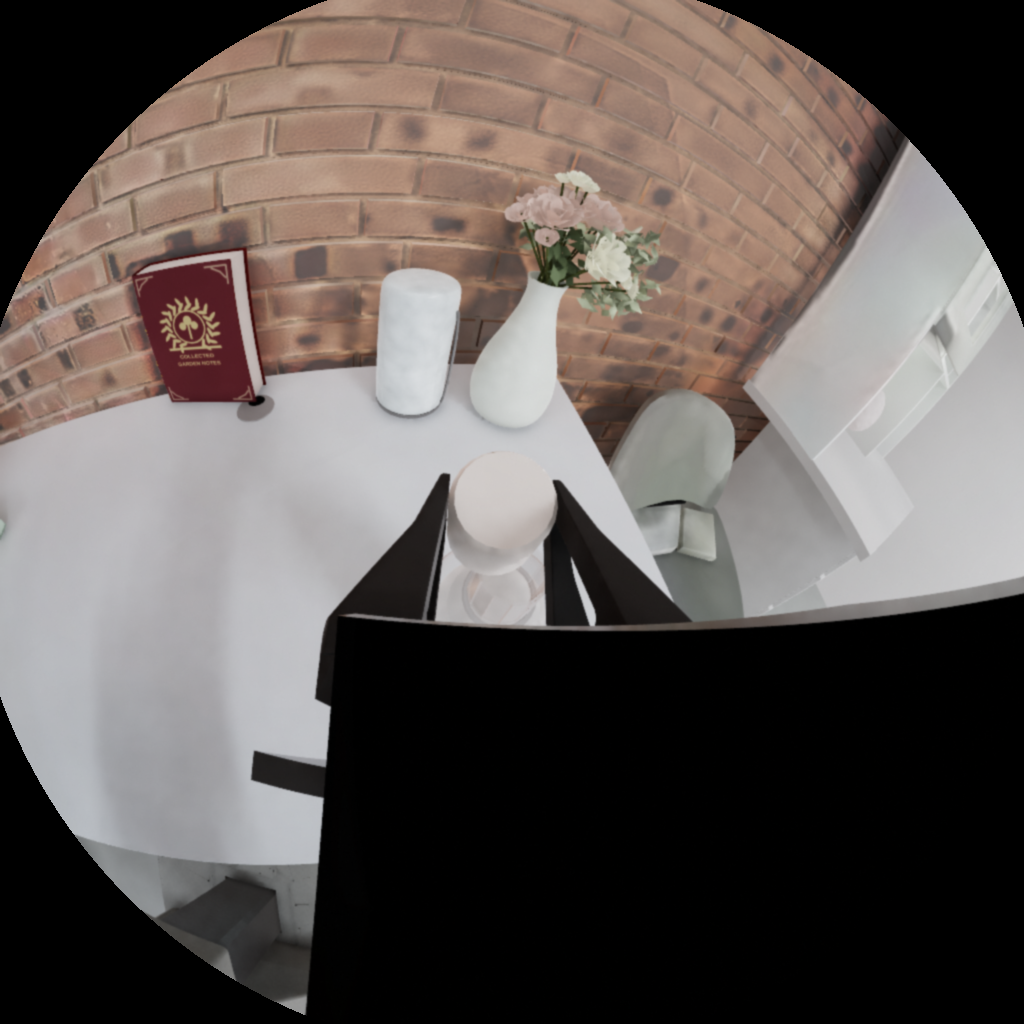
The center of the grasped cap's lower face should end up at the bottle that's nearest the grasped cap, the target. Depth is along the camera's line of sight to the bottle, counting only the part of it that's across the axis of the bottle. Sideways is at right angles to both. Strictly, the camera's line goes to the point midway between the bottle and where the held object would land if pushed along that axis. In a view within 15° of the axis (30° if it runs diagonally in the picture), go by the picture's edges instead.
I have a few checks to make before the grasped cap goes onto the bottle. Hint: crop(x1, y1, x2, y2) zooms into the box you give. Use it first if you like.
crop(360, 420, 580, 640)
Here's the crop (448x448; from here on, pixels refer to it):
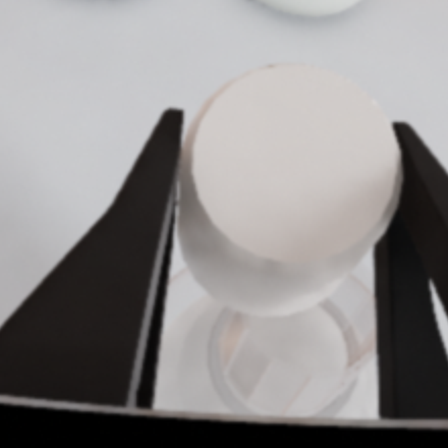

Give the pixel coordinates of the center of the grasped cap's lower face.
(272, 219)

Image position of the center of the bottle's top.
(315, 305)

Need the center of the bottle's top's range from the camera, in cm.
15.7 cm

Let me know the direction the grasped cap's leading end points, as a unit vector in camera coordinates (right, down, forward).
[-0.17, 0.35, 0.92]

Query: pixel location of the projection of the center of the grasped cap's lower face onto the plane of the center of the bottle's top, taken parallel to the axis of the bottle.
(255, 260)

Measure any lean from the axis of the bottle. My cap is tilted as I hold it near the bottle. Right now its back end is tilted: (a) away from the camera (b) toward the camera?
b

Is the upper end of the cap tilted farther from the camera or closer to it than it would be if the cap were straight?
closer

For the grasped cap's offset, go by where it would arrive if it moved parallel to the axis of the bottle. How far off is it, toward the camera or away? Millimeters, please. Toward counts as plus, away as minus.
-3 mm
